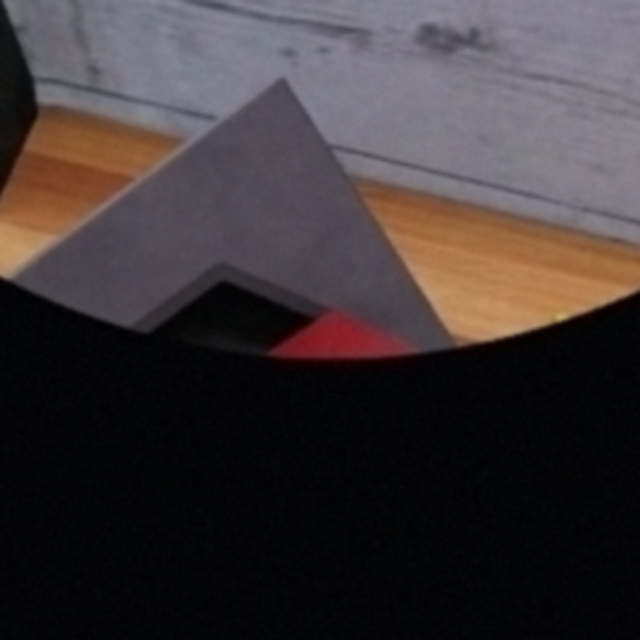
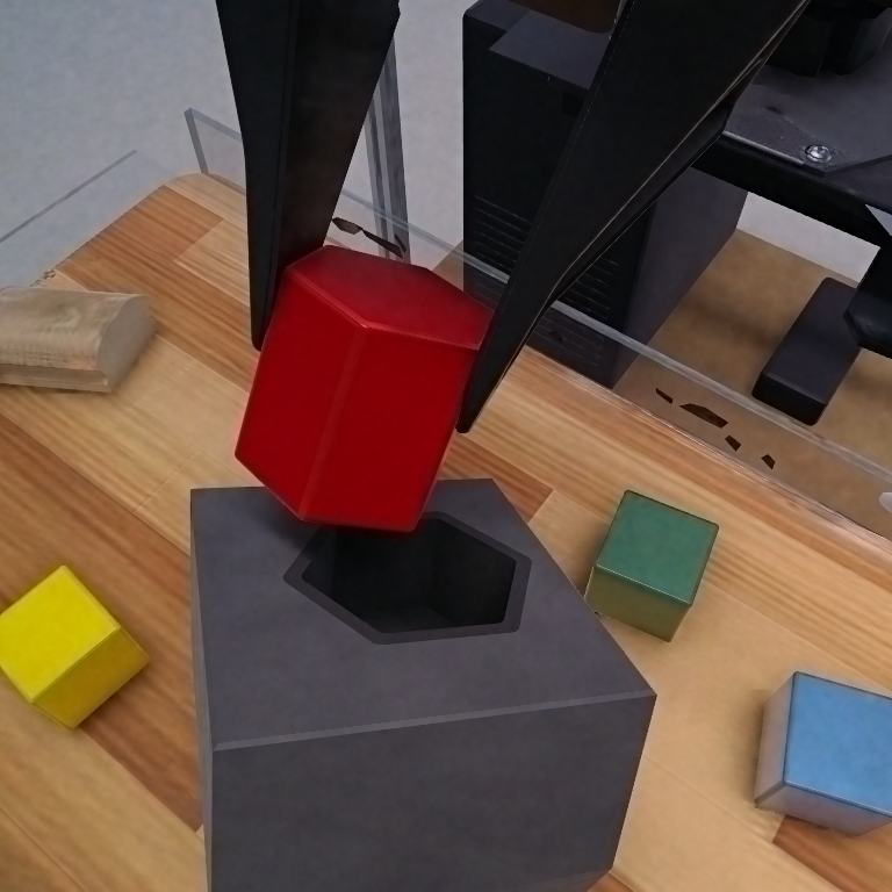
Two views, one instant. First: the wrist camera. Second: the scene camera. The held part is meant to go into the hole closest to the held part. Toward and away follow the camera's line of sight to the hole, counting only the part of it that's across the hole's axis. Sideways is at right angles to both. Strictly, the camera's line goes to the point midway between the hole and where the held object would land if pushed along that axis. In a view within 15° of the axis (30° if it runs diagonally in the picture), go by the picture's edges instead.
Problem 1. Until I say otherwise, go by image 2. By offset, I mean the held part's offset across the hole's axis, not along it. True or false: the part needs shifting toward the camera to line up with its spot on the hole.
True

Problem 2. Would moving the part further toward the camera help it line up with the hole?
Yes

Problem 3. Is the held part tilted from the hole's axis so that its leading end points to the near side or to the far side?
Far side

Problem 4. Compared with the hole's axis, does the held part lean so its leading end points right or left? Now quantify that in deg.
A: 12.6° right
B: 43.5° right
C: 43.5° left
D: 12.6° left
D

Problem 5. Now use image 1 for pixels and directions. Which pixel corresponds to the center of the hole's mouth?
(235,393)

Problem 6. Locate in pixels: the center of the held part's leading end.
(341,422)

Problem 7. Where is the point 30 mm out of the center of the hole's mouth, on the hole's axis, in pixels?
(249,447)

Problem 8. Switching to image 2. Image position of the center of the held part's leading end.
(339,473)

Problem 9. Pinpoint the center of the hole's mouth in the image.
(414,569)

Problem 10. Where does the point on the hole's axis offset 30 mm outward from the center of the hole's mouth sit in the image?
(429,433)

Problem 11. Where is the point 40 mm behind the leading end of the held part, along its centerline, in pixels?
(399,292)

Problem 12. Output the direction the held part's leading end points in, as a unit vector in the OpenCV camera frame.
[-0.33, 0.83, 0.45]

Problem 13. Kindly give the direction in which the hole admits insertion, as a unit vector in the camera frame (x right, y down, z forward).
[-0.11, 0.91, 0.40]

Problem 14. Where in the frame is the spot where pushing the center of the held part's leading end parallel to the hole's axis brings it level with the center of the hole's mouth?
(334,544)

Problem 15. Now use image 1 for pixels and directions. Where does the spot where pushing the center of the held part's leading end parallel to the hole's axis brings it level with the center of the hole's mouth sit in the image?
(325,395)

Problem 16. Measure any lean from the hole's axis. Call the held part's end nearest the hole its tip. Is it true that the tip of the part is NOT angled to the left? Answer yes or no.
yes

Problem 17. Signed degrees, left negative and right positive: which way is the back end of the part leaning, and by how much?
-12.4°
